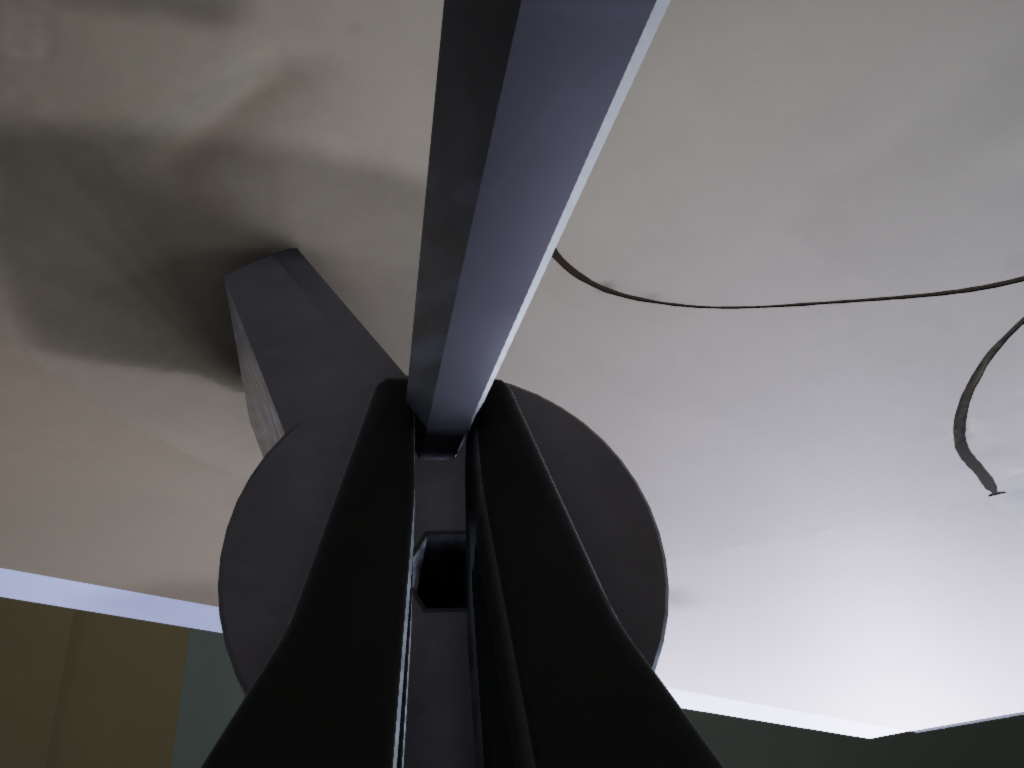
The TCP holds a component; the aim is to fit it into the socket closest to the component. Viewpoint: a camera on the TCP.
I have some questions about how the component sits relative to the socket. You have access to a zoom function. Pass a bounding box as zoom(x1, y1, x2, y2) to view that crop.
zoom(160, 180, 700, 720)
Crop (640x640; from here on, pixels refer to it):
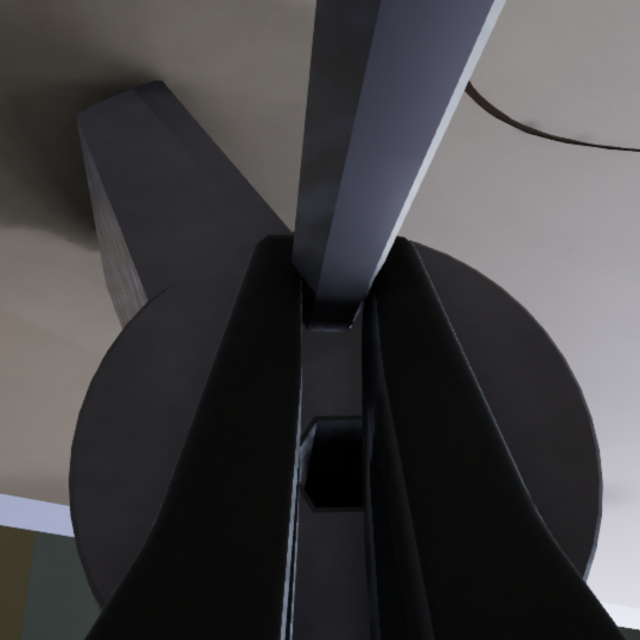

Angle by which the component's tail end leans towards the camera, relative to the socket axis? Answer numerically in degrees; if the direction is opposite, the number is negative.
+16

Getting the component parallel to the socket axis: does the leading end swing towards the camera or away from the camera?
towards

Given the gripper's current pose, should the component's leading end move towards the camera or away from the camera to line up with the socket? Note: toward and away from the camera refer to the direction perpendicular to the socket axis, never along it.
towards

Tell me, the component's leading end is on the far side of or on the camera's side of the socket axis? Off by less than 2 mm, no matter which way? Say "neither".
far side

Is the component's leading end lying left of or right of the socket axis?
left

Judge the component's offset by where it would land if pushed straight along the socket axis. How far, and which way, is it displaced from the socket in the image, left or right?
4.7 mm left
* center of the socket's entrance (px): [343, 463]
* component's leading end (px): [327, 298]
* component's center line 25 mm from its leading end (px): [343, 241]
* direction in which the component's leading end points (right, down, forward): [-0.11, 0.20, 0.97]
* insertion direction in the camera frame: [-0.13, 0.46, 0.88]
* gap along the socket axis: 27.8 mm
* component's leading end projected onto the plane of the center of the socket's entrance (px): [309, 407]
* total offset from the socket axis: 7.1 mm
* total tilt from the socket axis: 16°
